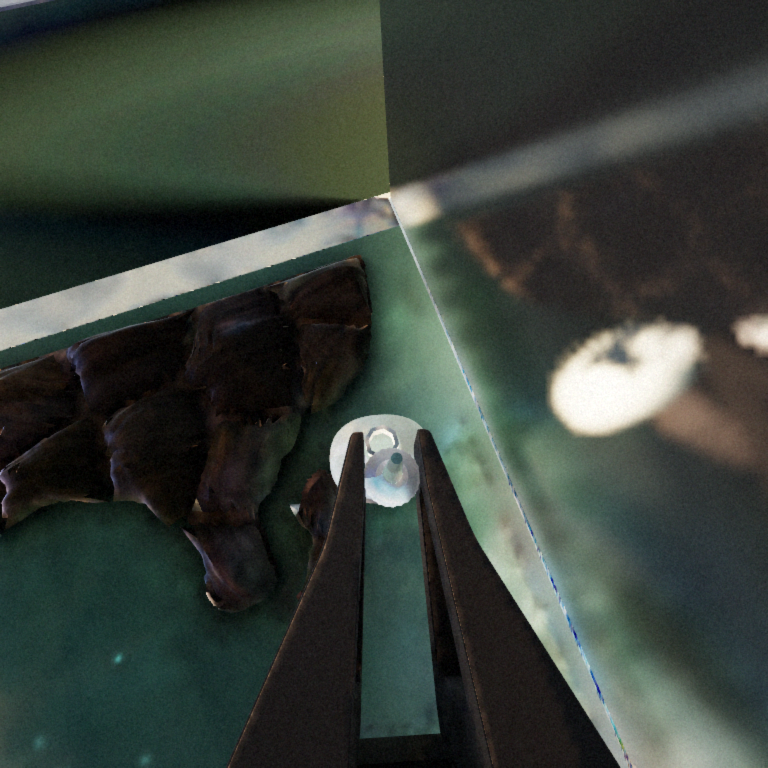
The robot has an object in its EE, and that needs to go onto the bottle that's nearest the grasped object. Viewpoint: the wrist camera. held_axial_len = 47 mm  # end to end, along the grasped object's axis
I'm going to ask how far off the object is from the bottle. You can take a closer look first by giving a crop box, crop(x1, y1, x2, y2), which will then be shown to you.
crop(280, 390, 500, 610)
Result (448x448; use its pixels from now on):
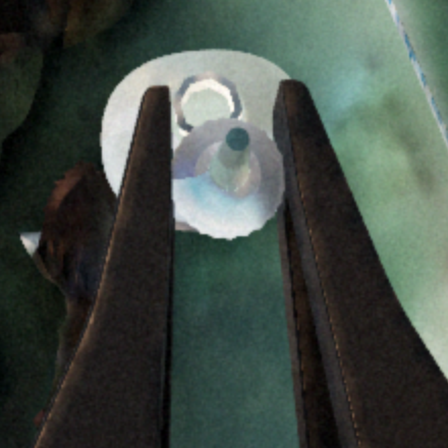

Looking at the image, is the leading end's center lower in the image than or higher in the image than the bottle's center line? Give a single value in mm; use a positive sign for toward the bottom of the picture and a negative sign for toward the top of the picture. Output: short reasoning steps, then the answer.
Leading end at (225,181), bottle at (207,105)
Gap along the axis ≈ 18.8 mm
Pushed straight on, it lands at (222,191)
Its miss has a component of 86.3 px toward the bottom of the picture
Scale that way ≈ 5.84 px/mm
Offset = 86.3 / 5.84 = 14.8 mm
=> 14.8

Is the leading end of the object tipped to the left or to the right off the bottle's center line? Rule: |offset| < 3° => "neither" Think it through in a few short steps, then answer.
Leading end at (225,181)
30 mm back along its center line: (231,158)
If it were straight, that would be at (233,158)
The difference has a component of 1.7 px to the left
At about 8.88 px/mm, that's 1.7 / 8.88 = 0.2 mm
Its tail end leans asin(0.2 / 30) = 0° that way
=> neither
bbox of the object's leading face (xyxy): [170, 126, 280, 239]
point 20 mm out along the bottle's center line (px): (208,81)
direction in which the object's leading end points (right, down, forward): [-0.01, 0.32, 0.95]
